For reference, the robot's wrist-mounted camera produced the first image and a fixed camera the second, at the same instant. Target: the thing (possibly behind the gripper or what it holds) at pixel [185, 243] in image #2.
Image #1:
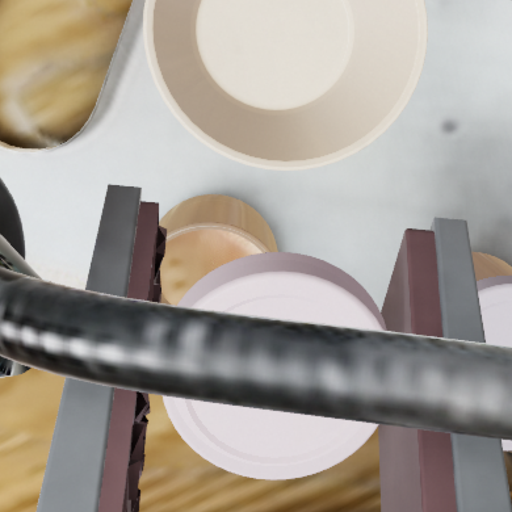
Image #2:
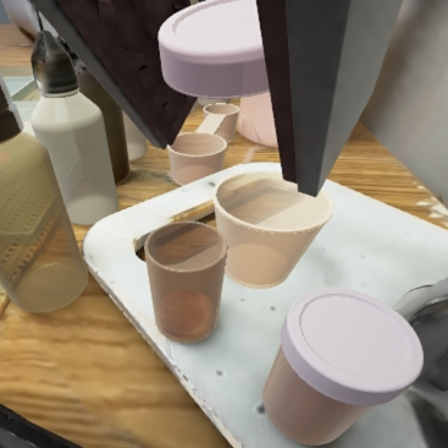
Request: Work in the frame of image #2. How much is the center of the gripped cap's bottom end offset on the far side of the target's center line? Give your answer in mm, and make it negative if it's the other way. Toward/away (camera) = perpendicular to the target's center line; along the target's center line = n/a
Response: -0.9
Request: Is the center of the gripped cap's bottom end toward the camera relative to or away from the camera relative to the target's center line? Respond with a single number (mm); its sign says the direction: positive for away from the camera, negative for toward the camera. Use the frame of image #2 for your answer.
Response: -0.9
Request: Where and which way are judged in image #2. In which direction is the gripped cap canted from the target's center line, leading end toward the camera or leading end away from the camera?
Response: Away
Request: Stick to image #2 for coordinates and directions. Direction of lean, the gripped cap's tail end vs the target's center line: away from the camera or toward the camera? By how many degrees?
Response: Toward, 10°
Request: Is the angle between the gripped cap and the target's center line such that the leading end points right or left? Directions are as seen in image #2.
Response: Right
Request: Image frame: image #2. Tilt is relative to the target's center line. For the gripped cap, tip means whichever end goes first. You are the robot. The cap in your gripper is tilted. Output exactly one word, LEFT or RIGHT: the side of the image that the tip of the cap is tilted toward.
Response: RIGHT
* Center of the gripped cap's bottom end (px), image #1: (275, 355)
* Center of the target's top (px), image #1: (208, 300)
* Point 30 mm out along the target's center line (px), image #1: (204, 362)
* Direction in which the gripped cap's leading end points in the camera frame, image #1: [-0.02, -0.35, 0.94]
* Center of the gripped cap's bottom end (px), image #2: (235, 63)
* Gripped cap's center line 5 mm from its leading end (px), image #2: (236, 23)
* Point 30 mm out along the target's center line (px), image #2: (186, 112)
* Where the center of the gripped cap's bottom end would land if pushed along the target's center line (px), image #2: (217, 247)
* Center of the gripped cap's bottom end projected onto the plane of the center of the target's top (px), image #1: (264, 280)
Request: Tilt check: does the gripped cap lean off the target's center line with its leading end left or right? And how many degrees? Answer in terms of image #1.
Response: Right, 1°
